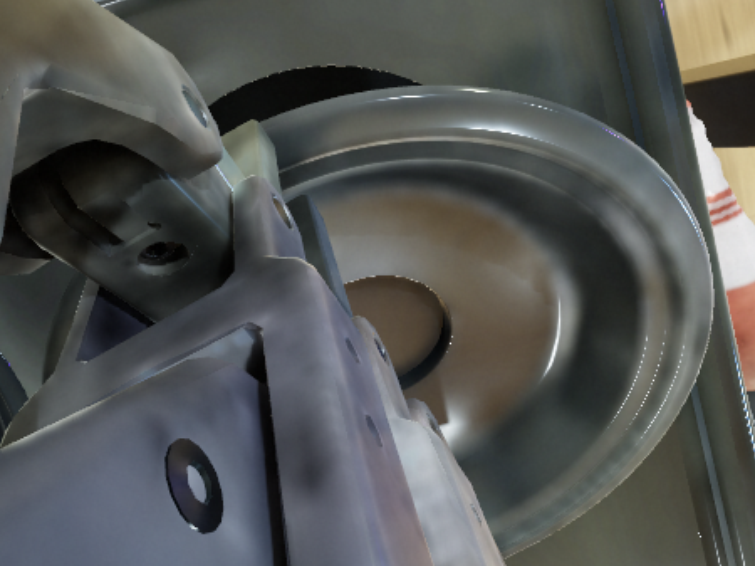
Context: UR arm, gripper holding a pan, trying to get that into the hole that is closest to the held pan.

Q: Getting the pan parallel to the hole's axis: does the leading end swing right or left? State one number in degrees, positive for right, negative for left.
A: 9
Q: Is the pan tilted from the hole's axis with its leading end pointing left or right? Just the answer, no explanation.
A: Left
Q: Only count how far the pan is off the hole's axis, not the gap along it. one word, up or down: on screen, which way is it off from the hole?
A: down
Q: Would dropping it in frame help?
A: No
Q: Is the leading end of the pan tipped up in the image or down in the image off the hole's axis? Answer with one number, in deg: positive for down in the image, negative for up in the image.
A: -26
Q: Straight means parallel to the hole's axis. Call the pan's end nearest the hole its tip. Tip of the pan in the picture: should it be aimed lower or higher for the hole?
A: lower
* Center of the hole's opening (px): (332, 275)
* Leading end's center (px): (370, 331)
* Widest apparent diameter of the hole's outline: 416 px
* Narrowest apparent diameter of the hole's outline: 404 px
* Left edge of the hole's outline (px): (122, 275)
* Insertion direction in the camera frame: [-0.01, -0.10, 0.99]
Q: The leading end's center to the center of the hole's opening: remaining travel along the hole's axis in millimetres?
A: Unclear from nearly end-on: about 34 to 60 mm. A look from the side would help.
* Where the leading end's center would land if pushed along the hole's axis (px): (360, 295)
